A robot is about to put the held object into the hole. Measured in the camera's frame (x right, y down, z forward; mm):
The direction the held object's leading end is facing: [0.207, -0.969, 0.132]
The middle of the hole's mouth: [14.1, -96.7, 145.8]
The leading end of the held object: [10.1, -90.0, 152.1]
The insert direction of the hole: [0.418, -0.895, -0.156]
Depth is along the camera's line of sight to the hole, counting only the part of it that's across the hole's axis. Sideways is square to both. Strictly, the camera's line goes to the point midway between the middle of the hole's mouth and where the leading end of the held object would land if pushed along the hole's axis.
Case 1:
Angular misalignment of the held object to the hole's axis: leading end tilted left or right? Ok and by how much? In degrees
Left, 10°

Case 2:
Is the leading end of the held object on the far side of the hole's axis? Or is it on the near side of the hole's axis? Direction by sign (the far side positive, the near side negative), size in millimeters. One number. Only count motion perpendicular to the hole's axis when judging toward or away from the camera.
5

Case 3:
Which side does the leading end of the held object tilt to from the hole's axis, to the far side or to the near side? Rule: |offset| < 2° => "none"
Far side
